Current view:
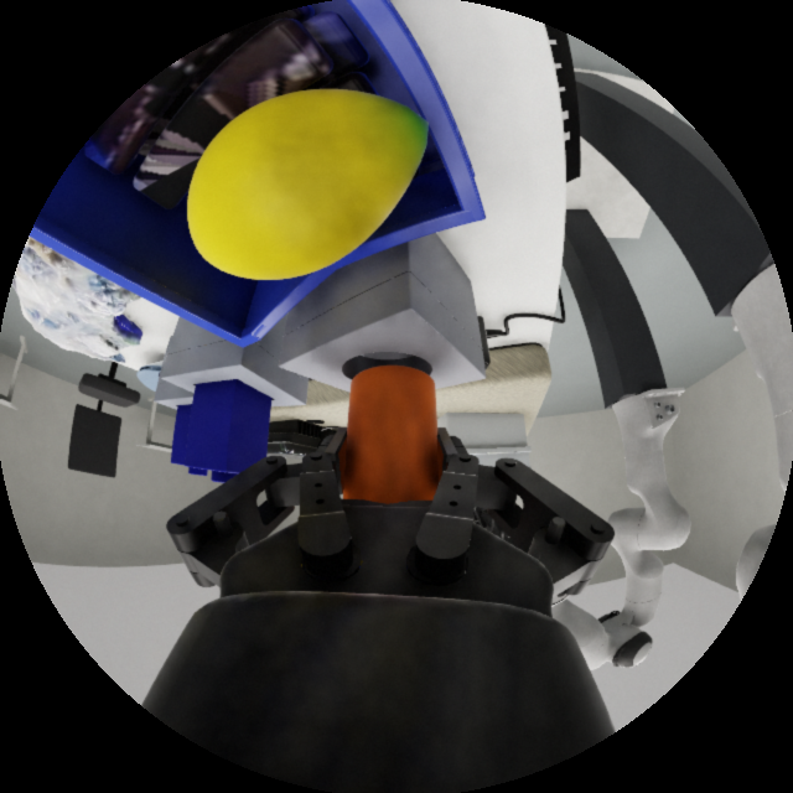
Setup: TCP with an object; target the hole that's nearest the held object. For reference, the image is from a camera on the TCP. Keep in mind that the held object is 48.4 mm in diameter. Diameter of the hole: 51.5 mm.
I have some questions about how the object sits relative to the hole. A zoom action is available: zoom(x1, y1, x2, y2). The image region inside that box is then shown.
zoom(230, 300, 480, 550)
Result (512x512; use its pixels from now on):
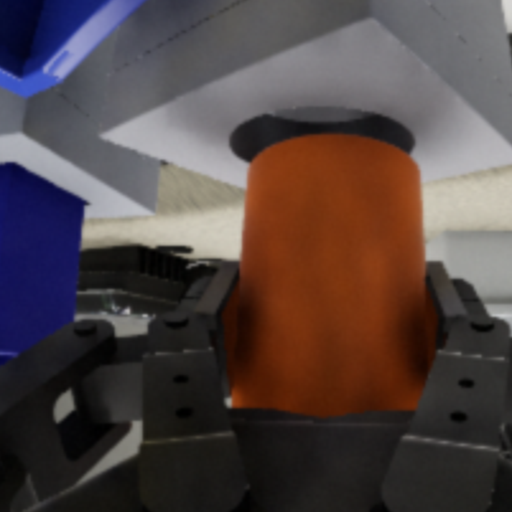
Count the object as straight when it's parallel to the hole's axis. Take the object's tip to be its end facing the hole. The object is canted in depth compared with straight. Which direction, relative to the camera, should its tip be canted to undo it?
Toward the camera
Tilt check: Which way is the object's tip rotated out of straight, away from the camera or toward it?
The tip is rotated 8° away from the camera.
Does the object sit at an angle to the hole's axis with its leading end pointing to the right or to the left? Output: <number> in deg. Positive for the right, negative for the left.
+1
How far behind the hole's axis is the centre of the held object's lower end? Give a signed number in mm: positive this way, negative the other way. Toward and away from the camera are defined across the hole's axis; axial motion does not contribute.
0
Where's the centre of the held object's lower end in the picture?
(334, 177)
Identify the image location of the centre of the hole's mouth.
(321, 147)
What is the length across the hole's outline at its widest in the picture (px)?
185
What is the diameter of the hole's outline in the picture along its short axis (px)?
70
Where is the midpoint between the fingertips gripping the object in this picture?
(332, 300)
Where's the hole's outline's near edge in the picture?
(320, 106)
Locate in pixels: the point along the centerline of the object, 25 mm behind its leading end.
(332, 262)
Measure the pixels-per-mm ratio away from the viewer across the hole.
1.3
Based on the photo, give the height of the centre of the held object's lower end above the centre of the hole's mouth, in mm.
9
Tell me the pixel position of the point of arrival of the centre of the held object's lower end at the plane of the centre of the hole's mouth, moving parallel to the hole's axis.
(334, 147)
